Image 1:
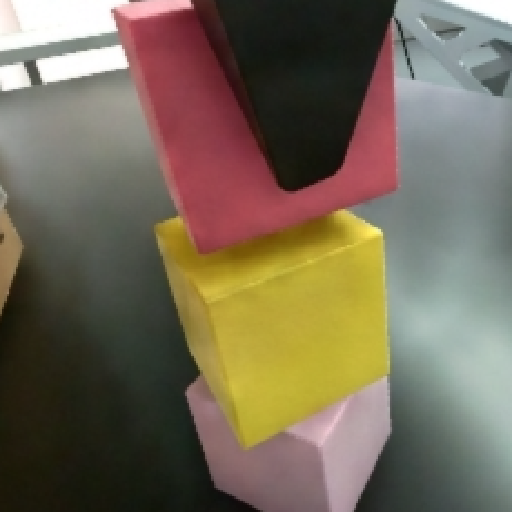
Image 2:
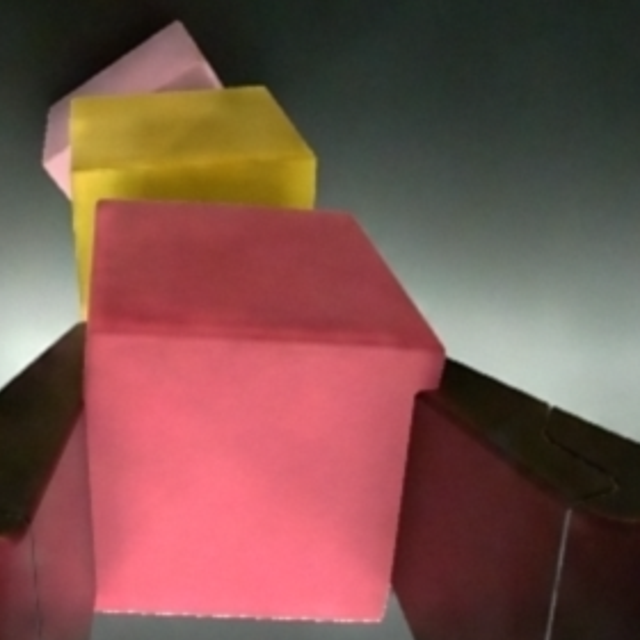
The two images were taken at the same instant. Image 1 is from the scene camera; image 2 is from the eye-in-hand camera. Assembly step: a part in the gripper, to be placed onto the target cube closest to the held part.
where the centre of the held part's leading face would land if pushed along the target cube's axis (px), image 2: [203, 295]
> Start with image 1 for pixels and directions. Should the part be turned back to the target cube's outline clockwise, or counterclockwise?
counterclockwise
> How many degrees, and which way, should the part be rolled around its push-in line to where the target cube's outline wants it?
7° counterclockwise.
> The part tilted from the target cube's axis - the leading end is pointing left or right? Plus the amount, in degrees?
right, 1 degree
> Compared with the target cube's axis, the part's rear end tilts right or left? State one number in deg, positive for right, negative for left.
-1
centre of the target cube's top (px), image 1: [258, 226]
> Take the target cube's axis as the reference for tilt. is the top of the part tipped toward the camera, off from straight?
yes
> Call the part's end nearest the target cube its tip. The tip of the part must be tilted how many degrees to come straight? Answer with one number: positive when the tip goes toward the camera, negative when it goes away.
+3°
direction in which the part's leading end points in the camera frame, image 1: [0.15, 0.84, 0.53]
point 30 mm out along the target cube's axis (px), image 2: [230, 398]
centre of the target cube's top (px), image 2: [195, 271]
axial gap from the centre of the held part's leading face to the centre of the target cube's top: 6 mm
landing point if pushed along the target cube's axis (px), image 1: [275, 217]
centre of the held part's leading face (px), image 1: [270, 188]
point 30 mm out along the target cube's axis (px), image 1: [228, 66]
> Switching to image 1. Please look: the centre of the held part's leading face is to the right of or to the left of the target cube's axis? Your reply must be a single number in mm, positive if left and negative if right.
-4
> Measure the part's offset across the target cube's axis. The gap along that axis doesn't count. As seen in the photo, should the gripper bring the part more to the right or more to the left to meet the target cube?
It should bring it more to the left.
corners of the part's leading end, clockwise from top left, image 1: [164, 183], [318, 139], [401, 195], [199, 262]
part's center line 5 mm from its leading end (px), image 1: [265, 165]
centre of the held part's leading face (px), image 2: [209, 318]
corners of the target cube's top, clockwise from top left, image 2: [68, 169], [319, 154], [307, 360], [84, 375]
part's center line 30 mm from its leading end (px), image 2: [239, 458]
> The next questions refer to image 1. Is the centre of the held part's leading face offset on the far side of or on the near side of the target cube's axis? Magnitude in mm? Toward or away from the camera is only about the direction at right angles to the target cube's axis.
far side, 3 mm
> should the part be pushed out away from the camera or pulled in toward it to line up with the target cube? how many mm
pulled in toward the camera, 3 mm
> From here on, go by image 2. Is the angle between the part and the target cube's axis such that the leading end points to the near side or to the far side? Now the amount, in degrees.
far side, 3 degrees
